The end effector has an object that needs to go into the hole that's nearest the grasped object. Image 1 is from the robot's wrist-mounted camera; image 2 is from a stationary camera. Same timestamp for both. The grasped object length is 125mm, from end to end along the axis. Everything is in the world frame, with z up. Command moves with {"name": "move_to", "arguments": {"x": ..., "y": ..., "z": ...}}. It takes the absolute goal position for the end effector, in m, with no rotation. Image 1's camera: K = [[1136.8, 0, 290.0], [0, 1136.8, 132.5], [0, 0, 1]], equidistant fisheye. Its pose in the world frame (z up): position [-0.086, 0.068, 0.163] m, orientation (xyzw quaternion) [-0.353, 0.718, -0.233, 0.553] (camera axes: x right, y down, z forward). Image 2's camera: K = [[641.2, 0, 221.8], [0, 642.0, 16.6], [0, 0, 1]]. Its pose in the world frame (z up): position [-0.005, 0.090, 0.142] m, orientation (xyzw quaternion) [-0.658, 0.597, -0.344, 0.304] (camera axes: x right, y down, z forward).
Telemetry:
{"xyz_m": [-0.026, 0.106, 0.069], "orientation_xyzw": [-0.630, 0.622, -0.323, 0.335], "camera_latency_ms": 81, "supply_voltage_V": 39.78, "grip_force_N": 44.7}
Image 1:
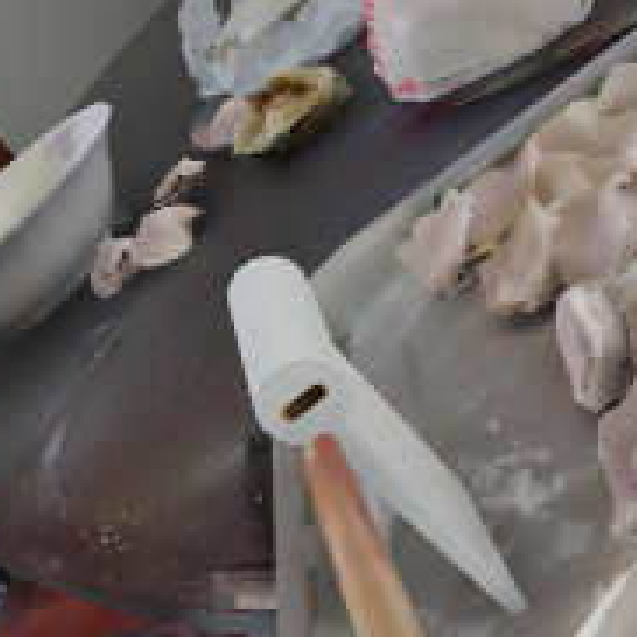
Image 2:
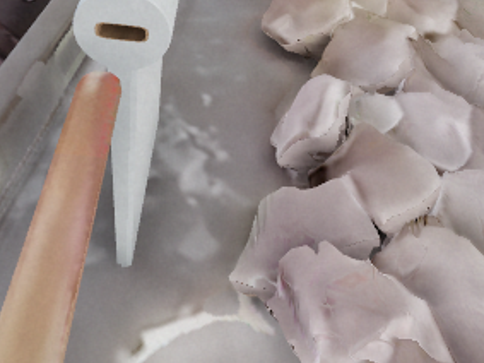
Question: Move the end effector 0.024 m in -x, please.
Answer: {"name": "move_to", "arguments": {"x": -0.050, "y": 0.106, "z": 0.069}}

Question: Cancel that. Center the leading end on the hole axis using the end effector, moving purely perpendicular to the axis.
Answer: {"name": "move_to", "arguments": {"x": -0.026, "y": 0.104, "z": 0.072}}
